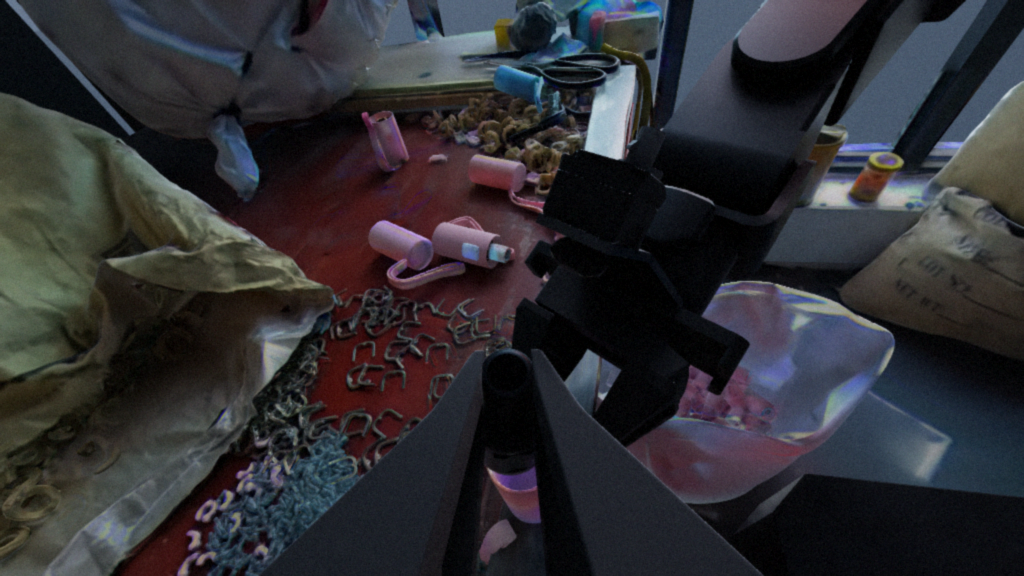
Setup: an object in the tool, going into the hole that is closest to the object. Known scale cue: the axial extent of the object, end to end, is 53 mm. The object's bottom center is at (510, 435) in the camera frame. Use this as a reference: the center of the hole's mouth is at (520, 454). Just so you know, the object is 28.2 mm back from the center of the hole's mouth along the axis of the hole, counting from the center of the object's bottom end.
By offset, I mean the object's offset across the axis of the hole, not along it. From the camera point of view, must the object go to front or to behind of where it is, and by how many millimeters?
To behind, 2.0 mm
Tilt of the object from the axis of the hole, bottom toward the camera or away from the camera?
Away
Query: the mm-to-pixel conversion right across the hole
2.4
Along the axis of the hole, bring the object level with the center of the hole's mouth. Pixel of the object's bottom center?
(519, 460)
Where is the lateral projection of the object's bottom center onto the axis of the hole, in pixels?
(511, 429)
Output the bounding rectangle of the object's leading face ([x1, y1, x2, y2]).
[473, 399, 547, 476]
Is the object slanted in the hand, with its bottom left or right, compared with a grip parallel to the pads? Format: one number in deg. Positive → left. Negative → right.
0
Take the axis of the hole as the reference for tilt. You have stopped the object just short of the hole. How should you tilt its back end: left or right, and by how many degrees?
Left, 5°
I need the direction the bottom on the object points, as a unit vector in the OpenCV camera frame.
[0.01, 0.61, 0.79]
